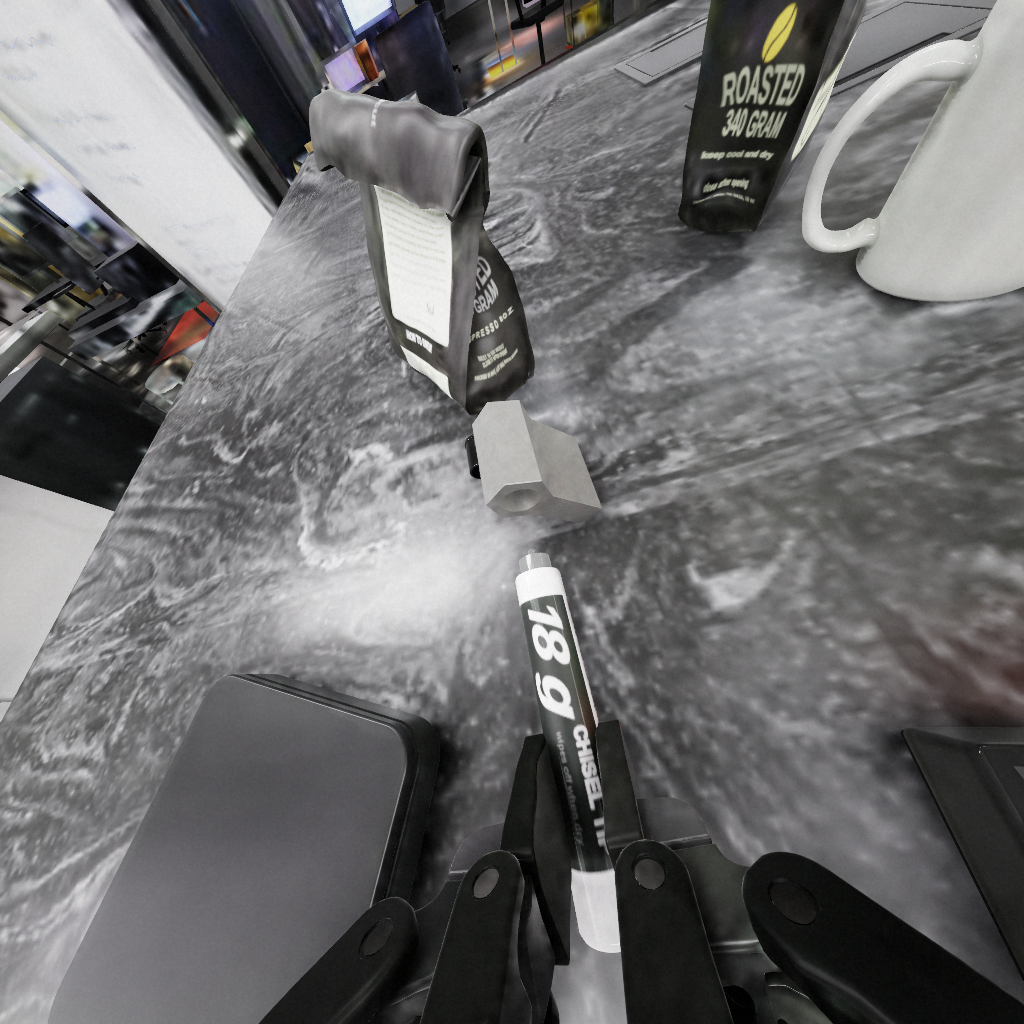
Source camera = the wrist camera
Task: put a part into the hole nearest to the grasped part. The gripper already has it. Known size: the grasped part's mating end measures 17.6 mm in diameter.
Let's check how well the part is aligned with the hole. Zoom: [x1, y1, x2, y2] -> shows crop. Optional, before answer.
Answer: [330, 410, 690, 770]
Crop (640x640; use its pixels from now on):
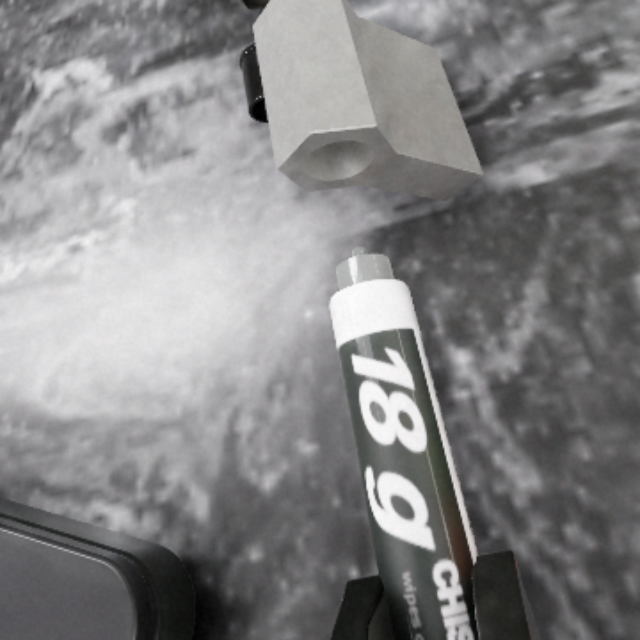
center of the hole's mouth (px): (338, 161)
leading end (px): (358, 247)
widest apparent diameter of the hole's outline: 72 px
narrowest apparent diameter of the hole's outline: 37 px
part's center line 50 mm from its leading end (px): (413, 493)
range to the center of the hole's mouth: 14.7 cm
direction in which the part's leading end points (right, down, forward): [-0.17, -0.85, 0.49]
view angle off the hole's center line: 58°
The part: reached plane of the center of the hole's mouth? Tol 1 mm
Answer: no
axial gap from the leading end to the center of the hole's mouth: 26.5 mm
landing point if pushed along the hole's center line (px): (336, 151)
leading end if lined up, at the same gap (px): (360, 255)
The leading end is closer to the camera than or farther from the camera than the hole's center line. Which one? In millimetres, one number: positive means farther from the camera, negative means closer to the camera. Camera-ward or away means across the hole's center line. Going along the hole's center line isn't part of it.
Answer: -4.9
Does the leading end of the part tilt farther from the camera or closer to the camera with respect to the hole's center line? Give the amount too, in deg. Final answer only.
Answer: 0°
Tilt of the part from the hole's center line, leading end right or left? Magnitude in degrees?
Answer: 0°
